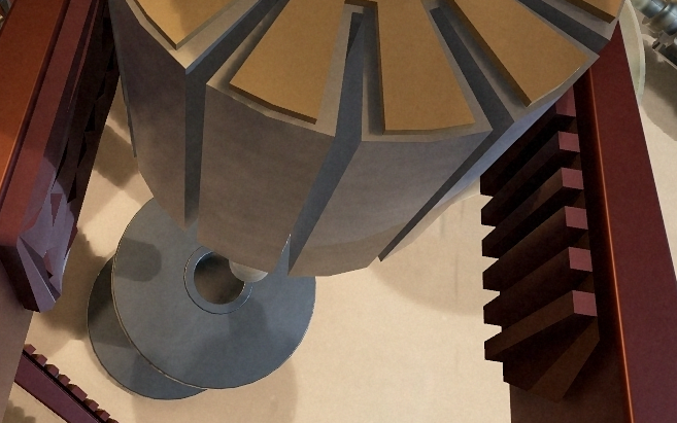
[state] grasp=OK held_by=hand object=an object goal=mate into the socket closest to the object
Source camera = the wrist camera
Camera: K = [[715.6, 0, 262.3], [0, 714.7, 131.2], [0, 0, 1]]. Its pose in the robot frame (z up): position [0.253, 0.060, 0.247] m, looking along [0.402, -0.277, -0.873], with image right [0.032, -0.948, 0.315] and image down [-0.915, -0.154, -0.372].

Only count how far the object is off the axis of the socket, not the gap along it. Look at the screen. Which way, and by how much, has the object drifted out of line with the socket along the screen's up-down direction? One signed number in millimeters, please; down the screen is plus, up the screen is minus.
+1 mm
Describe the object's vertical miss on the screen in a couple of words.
Too far down
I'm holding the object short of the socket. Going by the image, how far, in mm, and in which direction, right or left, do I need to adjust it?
1 mm, left
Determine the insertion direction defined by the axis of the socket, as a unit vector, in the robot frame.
[0.00, 0.00, -1.00]
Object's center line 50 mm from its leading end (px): [274, 187]
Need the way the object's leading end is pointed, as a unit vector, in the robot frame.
[-0.03, -0.22, -0.98]
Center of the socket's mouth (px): [219, 277]
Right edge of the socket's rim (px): [244, 279]
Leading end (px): [249, 262]
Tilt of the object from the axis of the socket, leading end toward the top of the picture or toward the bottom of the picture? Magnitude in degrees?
Down, 2°
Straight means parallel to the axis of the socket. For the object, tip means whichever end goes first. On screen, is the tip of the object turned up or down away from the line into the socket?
down
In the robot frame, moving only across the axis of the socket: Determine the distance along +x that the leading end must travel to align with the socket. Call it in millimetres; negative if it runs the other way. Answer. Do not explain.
1
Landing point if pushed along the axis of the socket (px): [224, 280]
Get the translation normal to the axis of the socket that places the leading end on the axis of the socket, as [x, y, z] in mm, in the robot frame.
[0.6, 1.5, 0.0]
